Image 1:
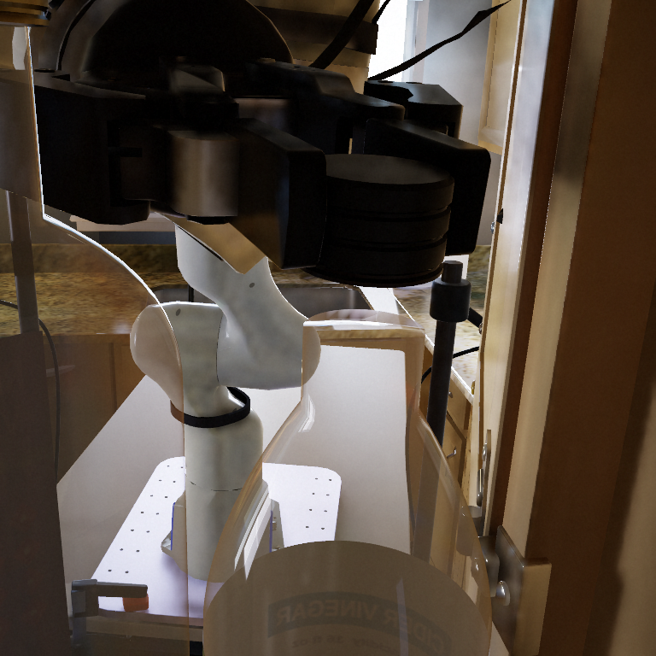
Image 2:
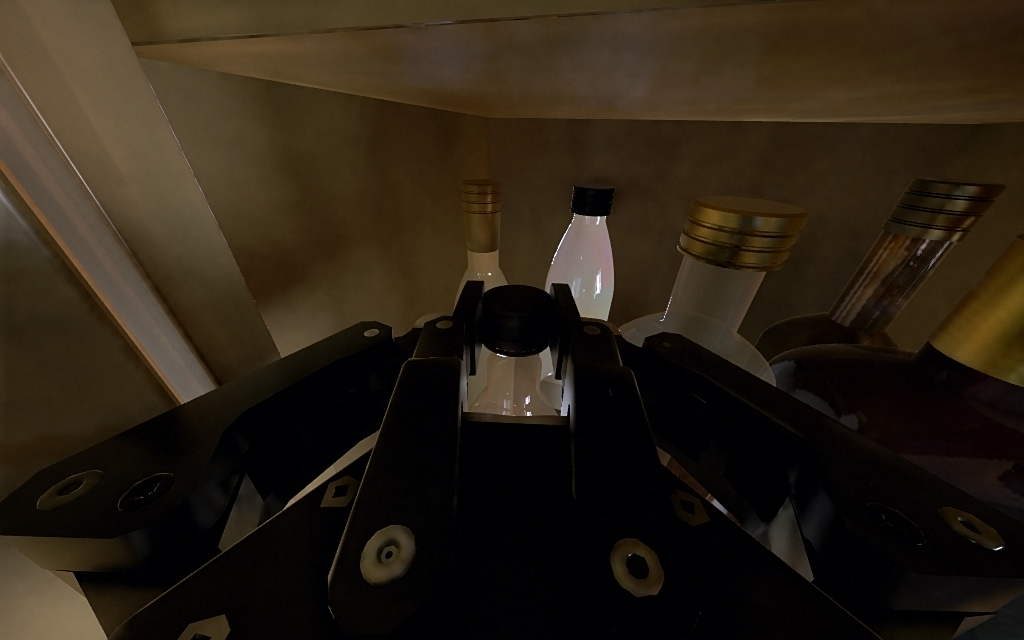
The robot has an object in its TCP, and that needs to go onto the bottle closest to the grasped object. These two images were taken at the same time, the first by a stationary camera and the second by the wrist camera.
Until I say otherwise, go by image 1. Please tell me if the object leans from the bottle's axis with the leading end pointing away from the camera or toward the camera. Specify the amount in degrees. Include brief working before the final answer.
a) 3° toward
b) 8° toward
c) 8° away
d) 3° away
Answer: If it were straight, the object would be seen about 75° from end-on
It's seen about 72° from end-on
Its tail end leans 75 - 72 = 3° toward the camera, so its leading end points away from the camera
Final answer: d
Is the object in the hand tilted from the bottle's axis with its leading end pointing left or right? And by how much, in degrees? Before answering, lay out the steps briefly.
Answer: Leading end at [367, 263]
10 mm back along its center line: [371, 213]
If it were straight, that would be at [370, 212]
The difference has a component of 1.5 px right
At about 5.17 px/mm, that's 1.5 / 5.17 = 0.3 mm
Its tail end leans asin(0.3 / 10) = 2° that way, so its leading end points left
Final answer: Left, 2°
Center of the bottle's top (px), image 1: [364, 328]
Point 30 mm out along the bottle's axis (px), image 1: [373, 180]
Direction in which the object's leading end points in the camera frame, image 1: [-0.07, 0.92, 0.39]
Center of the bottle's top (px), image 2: [514, 362]
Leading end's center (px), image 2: [515, 337]
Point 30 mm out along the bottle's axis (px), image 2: [516, 304]
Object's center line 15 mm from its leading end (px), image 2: [516, 305]
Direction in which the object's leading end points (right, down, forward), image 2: [-0.03, 0.88, 0.47]
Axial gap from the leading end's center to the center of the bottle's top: 13.8 mm
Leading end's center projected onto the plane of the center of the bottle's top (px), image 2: [514, 362]
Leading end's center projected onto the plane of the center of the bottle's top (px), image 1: [363, 328]
